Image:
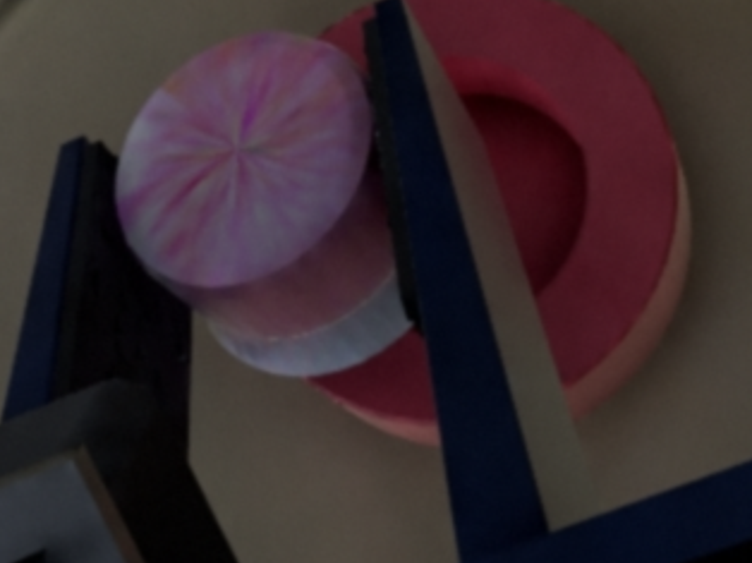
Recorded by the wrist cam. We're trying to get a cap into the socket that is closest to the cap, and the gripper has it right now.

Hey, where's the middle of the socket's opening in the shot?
[442, 189]

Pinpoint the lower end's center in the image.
[321, 235]

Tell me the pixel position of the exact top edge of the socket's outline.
[436, 57]

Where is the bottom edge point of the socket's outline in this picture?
[448, 333]

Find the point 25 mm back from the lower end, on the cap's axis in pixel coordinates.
[239, 150]

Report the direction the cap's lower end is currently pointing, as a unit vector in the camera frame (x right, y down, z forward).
[0.41, 0.53, 0.75]

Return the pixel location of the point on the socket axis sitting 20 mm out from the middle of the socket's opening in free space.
[407, 142]

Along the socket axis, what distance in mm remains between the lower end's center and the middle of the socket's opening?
17 mm

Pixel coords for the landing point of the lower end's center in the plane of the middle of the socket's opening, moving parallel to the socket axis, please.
[357, 269]

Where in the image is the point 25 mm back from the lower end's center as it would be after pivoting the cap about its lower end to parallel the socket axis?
[258, 175]

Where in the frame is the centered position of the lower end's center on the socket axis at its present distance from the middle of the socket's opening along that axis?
[412, 149]

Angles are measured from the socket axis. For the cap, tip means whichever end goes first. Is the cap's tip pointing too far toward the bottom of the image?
Yes

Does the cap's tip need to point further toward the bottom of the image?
No

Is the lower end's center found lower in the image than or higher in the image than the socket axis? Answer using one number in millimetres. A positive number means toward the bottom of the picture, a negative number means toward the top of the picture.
+11

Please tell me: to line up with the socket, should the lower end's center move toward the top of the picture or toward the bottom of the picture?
up

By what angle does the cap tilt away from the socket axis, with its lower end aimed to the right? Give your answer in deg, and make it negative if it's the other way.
+6.2

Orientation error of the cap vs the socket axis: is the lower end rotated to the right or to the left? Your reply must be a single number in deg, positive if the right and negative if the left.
+6.2

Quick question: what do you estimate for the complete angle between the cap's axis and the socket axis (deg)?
10.4°
